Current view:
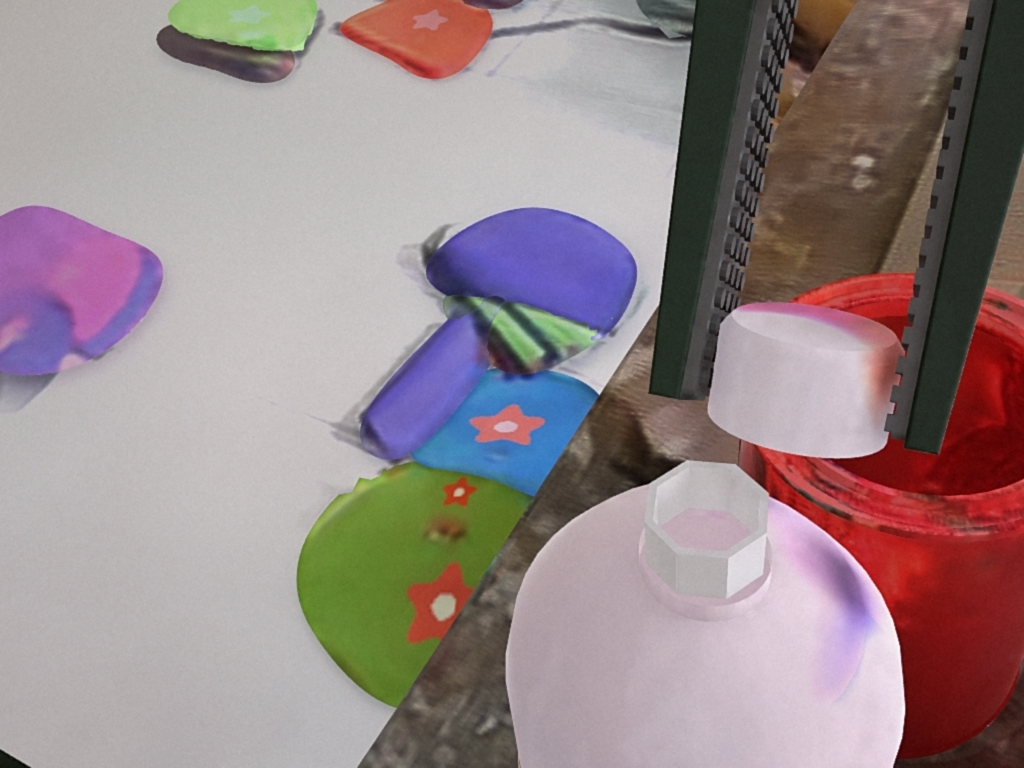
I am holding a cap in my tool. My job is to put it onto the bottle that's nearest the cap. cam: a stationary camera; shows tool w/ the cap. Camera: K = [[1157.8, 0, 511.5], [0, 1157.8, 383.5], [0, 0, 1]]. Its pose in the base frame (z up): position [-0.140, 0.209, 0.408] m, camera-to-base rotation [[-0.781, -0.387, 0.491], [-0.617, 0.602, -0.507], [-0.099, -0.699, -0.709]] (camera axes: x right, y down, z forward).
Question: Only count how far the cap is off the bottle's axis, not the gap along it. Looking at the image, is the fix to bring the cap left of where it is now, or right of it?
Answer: The fix is to bring it left.

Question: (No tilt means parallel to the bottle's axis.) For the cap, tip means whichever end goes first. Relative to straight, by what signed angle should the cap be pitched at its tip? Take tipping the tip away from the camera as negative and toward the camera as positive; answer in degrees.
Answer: -27°

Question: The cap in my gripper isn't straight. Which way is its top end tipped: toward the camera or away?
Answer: Away from the camera.

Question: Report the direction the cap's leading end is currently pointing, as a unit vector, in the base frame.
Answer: [-0.14, 0.44, -0.89]

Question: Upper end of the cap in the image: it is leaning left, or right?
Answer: right

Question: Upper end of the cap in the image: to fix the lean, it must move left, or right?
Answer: left

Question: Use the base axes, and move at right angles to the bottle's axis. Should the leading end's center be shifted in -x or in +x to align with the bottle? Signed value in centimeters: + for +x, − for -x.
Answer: +1.3

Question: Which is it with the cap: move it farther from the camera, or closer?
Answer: Move it farther from the camera, 3 mm.

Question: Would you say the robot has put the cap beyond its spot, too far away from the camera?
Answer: No

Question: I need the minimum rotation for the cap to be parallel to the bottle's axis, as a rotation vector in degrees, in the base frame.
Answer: [-26, -8, 0]
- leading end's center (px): [795, 422]
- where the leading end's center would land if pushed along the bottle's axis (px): [784, 527]
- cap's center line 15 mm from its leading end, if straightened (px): [803, 353]
